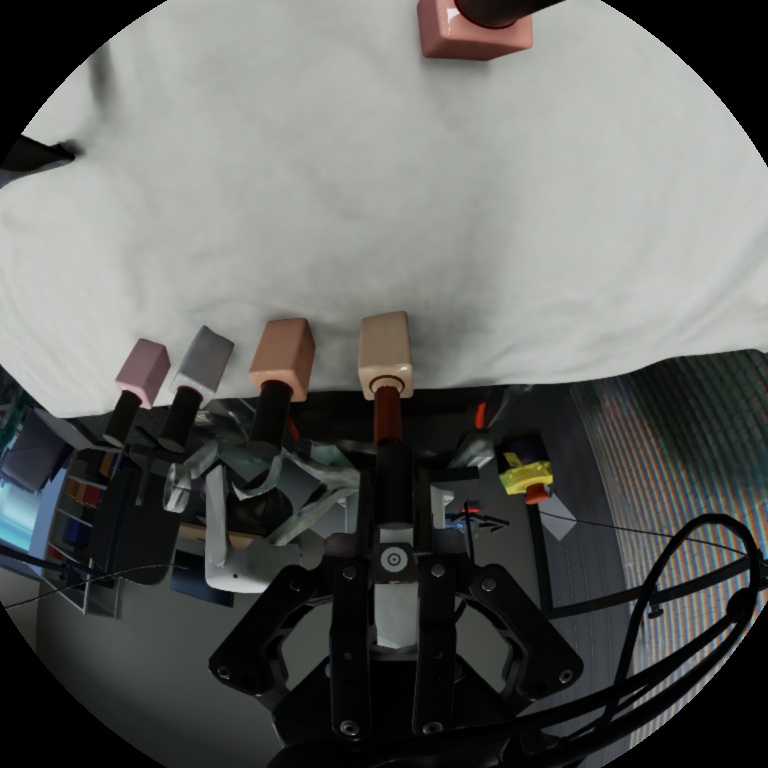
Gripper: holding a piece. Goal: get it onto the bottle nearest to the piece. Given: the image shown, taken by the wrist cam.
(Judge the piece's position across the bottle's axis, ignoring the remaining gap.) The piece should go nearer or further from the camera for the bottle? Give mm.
Nearer, 3.2 mm.
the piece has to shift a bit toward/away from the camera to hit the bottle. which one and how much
toward, 3.2 mm
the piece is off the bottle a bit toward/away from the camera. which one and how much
away, 3.2 mm
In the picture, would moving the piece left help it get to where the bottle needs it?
Yes
